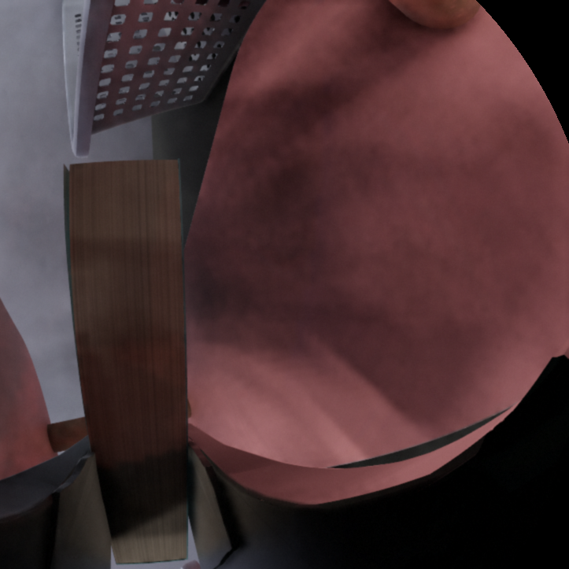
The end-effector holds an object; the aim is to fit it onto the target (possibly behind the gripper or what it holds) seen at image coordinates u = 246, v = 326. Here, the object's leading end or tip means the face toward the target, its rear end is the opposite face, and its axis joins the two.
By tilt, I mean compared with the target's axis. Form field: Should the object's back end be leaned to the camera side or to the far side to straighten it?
The back end should be leaned 10° to the camera side.

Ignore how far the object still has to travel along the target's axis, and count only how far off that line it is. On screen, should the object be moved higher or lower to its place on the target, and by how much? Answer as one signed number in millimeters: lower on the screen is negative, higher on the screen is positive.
-9.1 mm

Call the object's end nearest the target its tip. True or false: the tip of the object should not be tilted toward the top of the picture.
False

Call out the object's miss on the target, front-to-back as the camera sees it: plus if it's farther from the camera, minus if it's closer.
+14.2 mm
